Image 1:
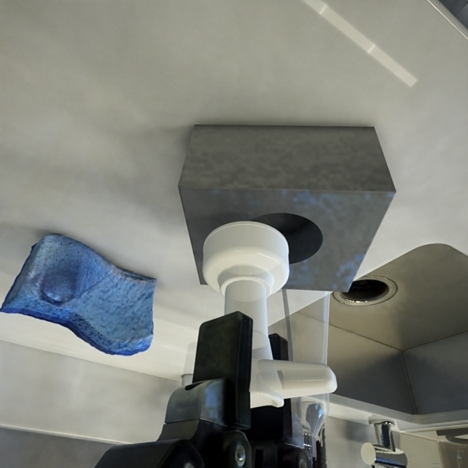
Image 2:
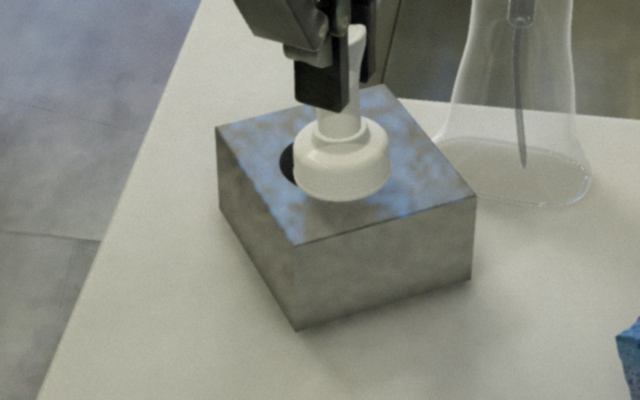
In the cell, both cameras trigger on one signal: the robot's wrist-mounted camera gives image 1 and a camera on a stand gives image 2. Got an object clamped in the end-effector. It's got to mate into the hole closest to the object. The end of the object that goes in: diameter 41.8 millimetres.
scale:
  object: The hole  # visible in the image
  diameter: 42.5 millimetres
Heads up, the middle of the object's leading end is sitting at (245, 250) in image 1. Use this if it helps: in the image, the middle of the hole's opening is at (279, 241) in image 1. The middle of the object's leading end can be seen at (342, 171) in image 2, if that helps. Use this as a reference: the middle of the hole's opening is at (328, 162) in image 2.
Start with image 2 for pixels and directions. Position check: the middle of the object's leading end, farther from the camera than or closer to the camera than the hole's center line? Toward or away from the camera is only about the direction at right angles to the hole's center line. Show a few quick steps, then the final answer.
Image 2: leading end at (342, 171), hole at (328, 162)
Image 1: leading end at (245, 250), hole at (279, 241)
Let g be the gap along the axis, d the offset away from image 2's camera, and s the offset to the right in image 2
s ≈ 6.4 mm
In image 2 it looks -4.0 mm out along the axis: 0.79 g + 0.61 d = -4.0
In image 1 it looks -16.7 mm across the axis (right is positive): 0.88 d - 0.48 s = -16.7
Solving: g = 6.9 mm, d = -15.5 mm
Final answer: closer
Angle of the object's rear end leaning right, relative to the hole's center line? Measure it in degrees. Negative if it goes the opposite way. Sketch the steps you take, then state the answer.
Leading end at (342, 171)
20 mm back along its center line: (339, 133)
If it were straight, that would be at (343, 133)
The difference has a component of 3.3 px left
At about 2.4 px/mm, that's 3.3 / 2.4 = 1.4 mm
Its rear end leans asin(1.4 / 20) = 4° that way, so its leading end points right
Final answer: -4
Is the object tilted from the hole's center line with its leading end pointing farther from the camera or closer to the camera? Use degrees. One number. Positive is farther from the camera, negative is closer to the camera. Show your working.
If it were straight, the object would be seen about 52° from end-on
It's seen about 53° from end-on
Its rear end leans 53 - 52 = 1° farther from the camera, so its leading end points closer to the camera
Final answer: -1
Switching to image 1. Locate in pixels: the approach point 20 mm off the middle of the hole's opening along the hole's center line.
(279, 275)
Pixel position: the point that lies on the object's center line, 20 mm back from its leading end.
(245, 284)
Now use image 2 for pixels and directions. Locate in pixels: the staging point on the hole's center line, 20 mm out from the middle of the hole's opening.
(328, 125)
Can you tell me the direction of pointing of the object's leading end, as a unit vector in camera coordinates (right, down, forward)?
[0.07, 0.79, 0.61]
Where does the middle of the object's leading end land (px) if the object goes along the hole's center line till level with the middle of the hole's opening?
(342, 184)
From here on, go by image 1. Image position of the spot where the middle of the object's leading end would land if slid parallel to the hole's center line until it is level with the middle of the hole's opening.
(246, 239)
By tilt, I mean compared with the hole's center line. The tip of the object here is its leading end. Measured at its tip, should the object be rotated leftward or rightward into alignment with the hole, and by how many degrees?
Rightward, 3°
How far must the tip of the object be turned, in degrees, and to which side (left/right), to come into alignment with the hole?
3 degrees, right
